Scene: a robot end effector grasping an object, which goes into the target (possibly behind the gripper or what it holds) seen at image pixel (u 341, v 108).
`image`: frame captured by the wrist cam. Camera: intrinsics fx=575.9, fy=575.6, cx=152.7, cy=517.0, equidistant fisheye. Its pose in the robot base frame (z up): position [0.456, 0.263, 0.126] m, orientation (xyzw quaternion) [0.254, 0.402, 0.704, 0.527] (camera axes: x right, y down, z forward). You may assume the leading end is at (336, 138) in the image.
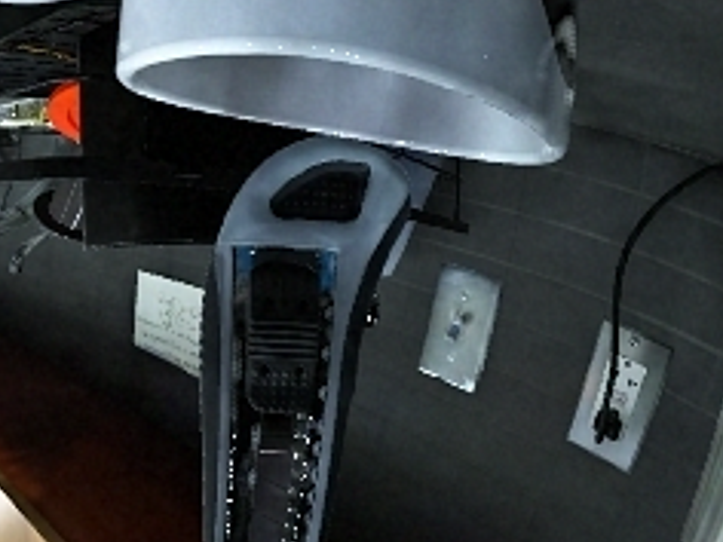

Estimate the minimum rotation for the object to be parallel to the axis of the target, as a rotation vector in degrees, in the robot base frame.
[4, 4, 0]
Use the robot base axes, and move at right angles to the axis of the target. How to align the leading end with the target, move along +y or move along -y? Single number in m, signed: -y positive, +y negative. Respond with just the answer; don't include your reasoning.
0.0062
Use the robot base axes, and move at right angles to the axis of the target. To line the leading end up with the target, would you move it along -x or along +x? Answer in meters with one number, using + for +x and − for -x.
-0.0095
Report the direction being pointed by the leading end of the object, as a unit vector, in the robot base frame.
[0.07, -0.06, -1.00]
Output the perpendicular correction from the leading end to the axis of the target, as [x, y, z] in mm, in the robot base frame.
[-9.5, -6.2, 0.0]
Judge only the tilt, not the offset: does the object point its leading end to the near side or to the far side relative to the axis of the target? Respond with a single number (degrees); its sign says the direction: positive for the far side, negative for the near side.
1.1
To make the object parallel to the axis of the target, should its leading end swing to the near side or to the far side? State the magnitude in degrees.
1.1 deg to the near side
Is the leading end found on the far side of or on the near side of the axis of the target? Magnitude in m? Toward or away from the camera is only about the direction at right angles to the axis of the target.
Can't tell exactly from this view: somewhere between 0.0080 m to the far side and 0.0240 m to the far side. A closer look or another angle would help.
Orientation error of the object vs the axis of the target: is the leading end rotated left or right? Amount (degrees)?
5.1 deg left
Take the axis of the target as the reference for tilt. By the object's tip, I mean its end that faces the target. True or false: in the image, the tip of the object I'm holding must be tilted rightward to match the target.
True
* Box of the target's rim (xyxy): [132, 55, 545, 156]
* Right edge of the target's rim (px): (535, 156)
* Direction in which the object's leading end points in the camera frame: [-0.01, -0.86, -0.51]
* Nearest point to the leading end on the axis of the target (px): (338, 132)
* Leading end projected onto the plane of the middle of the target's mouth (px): (338, 116)
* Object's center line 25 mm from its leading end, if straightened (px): (322, 246)
